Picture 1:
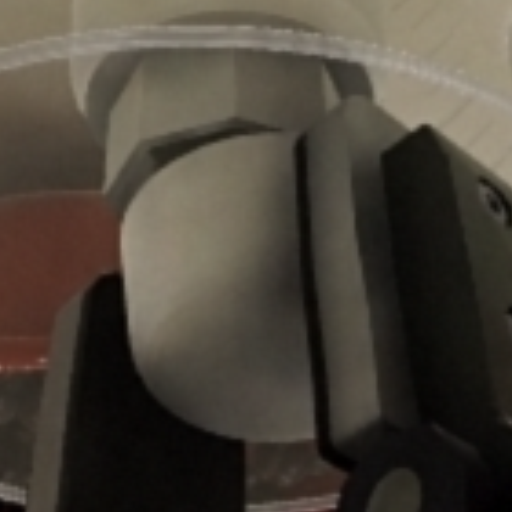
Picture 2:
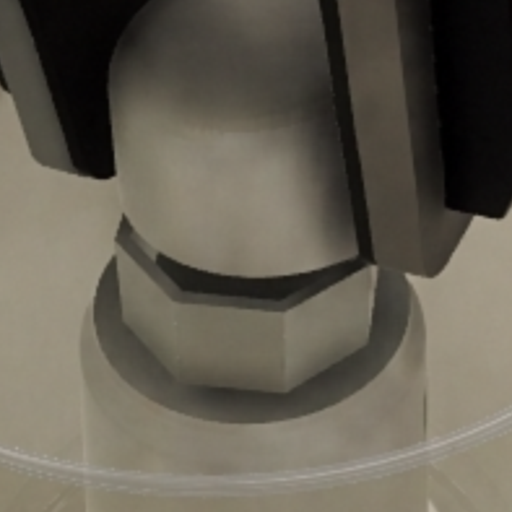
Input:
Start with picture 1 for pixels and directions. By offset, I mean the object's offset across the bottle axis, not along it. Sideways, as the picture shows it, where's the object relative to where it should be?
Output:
Too far right
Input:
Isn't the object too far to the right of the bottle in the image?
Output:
Yes
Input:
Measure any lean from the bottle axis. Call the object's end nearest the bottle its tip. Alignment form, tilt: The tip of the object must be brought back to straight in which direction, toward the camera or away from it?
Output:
The tip must be brought back 7° toward the camera.
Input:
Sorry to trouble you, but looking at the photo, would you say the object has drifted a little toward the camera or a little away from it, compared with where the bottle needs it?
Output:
away
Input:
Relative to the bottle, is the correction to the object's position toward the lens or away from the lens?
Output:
Toward the lens
